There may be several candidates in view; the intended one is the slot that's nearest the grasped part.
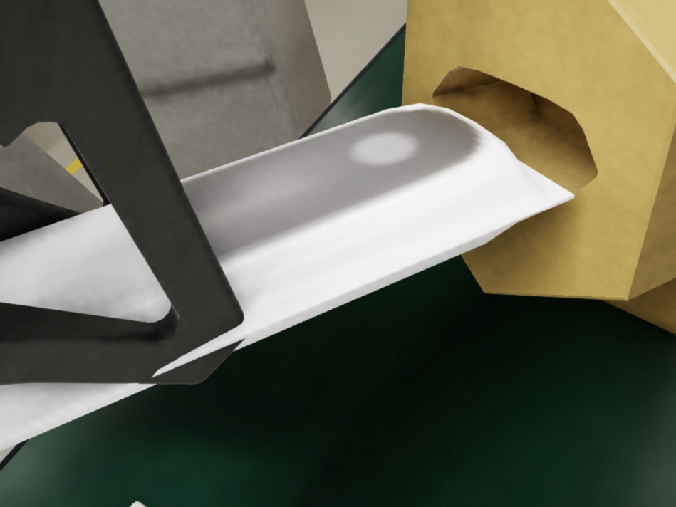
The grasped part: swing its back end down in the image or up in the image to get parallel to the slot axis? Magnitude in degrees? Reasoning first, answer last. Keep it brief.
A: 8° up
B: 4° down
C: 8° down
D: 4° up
Leading end at (496, 148)
50 mm back along its center line: (305, 220)
If it were straight, that would be at (314, 202)
The difference has a component of 16.4 px down in the image
At about 4.77 px/mm, that's 16.4 / 4.77 = 3.4 mm
Its back end leans asin(3.4 / 50) = 4° that way, so its leading end points up in the image
So: D

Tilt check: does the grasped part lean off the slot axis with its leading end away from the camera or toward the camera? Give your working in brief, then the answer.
If it were straight, the grasped part would be seen about 49° from end-on
It's seen about 59° from end-on
Its back end leans 59 - 49 = 10° away from the camera, so its leading end points toward the camera
So: toward
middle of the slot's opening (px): (505, 130)
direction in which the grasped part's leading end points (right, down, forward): [0.88, -0.36, 0.30]
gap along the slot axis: 4.3 mm
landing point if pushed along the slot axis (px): (510, 144)
